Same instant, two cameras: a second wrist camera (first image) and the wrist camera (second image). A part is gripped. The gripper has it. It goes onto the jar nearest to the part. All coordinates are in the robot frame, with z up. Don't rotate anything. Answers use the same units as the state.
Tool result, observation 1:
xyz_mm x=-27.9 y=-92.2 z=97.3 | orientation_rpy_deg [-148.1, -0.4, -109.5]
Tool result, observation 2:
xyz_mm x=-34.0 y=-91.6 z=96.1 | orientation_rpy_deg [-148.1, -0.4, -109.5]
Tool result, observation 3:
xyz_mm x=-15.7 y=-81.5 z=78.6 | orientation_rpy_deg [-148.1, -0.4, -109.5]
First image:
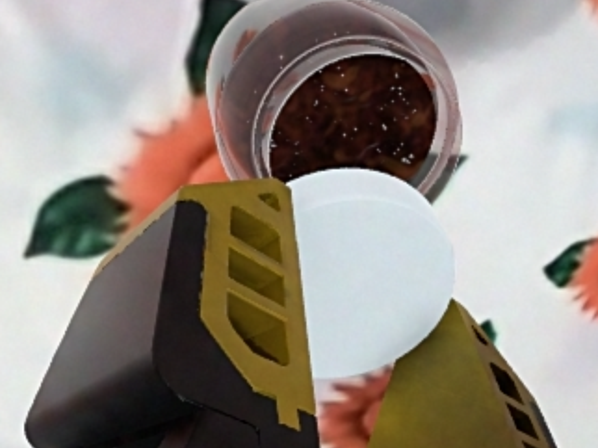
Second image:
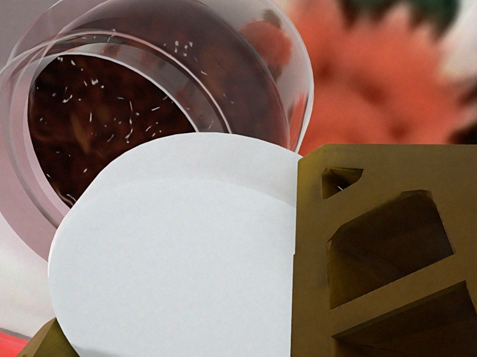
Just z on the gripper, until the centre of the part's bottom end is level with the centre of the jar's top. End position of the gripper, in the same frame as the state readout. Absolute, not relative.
x=-15.7 y=-81.5 z=73.2
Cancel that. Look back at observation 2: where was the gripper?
x=-34.0 y=-91.6 z=96.1
